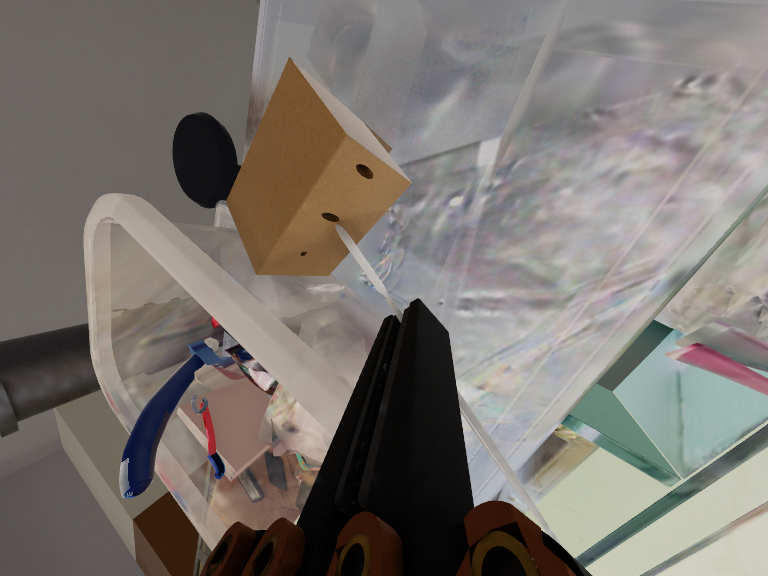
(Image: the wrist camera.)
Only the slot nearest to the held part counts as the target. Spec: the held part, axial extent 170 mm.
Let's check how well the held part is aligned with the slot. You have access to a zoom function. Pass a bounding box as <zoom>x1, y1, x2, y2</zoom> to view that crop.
<zoom>300, 180, 400, 280</zoom>
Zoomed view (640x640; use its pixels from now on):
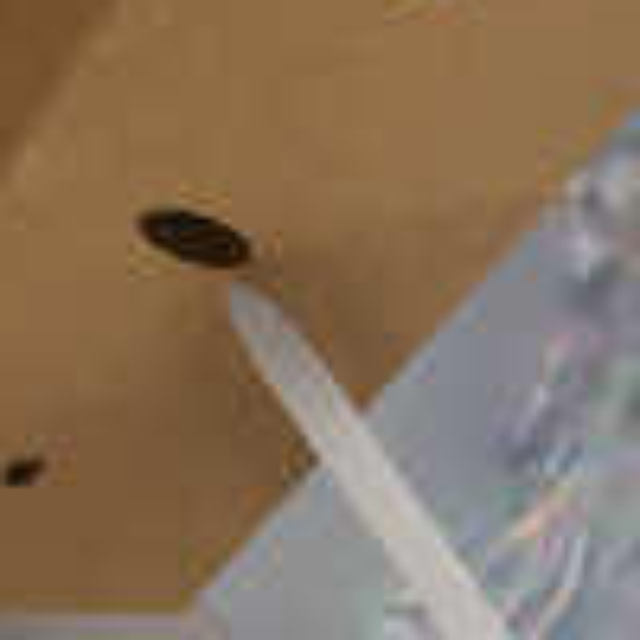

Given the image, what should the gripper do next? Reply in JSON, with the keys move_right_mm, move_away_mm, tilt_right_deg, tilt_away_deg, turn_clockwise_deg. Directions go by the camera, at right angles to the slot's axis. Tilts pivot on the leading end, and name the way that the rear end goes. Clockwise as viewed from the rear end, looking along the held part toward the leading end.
{"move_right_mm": -0.6, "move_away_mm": -5.2, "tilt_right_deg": -4, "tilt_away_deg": -17, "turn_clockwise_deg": 0}

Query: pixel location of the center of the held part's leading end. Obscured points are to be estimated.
(236, 286)

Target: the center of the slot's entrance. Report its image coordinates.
(198, 239)

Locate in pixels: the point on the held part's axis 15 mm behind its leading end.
(371, 480)

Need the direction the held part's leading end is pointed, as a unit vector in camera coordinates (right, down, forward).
[-0.57, -0.82, 0.01]

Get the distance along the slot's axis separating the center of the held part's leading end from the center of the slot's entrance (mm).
0

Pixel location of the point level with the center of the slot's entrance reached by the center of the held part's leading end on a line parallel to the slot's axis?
(234, 282)

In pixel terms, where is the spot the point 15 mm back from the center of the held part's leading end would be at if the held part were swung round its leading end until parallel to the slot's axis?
(345, 466)
